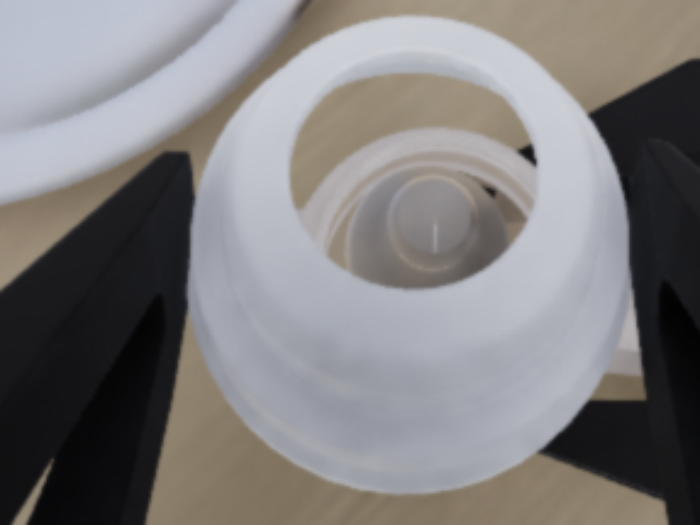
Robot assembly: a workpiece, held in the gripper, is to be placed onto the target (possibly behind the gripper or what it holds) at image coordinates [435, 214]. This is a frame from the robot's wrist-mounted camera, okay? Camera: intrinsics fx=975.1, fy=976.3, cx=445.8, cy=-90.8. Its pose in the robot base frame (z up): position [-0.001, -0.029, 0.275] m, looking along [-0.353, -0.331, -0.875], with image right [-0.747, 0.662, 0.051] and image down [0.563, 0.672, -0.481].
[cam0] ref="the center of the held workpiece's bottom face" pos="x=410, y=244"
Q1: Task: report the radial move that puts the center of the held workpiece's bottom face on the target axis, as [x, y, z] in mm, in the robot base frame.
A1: [-6.2, -2.1, 0.0]
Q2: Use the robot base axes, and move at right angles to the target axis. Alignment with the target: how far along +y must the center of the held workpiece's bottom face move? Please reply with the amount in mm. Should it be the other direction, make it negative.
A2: -2.1
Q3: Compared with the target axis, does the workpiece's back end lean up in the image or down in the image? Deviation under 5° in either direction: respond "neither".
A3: up
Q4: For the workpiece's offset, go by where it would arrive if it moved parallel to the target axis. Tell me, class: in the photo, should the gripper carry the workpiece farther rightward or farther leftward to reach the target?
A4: It should carry it farther rightward.
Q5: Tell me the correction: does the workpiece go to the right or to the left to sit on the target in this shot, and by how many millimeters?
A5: To the right, 3.3 millimeters
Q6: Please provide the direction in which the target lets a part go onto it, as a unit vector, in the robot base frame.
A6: [0.00, 0.00, -1.00]
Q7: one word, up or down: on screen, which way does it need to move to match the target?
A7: up
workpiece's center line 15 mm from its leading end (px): x=413, y=195
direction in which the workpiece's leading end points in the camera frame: [-0.05, 0.62, 0.78]
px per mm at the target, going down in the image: 7.8
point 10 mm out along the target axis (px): x=438, y=197
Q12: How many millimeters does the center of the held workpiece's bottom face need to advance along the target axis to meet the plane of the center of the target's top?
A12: Hard to tell when looking along the axis: probably 6 to 21 mm. A side view would help.
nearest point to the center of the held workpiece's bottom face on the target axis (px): x=438, y=196
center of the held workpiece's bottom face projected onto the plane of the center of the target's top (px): x=409, y=259
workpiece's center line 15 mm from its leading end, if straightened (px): x=413, y=219
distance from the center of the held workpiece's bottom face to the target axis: 6.6 mm
